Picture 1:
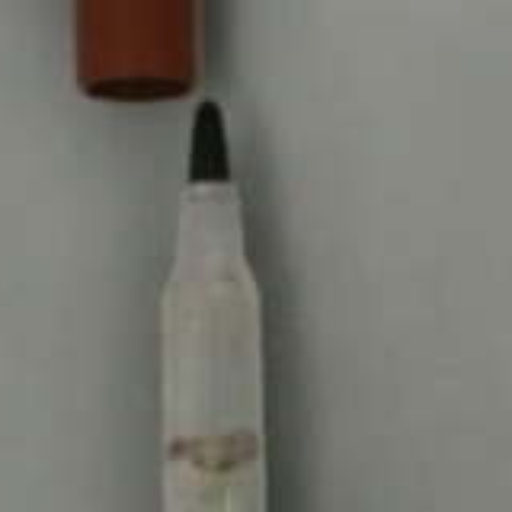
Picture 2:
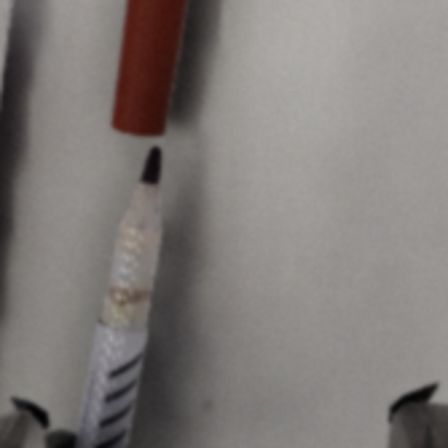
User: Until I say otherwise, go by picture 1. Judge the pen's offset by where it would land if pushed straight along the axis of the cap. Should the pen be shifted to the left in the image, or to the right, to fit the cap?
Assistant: It should be shifted to the left.
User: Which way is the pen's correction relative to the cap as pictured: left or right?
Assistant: Left
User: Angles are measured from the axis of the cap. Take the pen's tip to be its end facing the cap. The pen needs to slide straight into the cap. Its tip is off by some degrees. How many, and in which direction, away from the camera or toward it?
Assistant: 4.2 degrees, away from the camera.
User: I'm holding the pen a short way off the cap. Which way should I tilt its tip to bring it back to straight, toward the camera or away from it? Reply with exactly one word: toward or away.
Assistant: toward
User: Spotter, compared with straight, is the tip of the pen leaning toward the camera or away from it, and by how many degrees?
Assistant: Away from the camera, 4.2°
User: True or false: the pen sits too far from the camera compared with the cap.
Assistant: False
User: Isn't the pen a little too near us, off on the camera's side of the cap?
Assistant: Yes
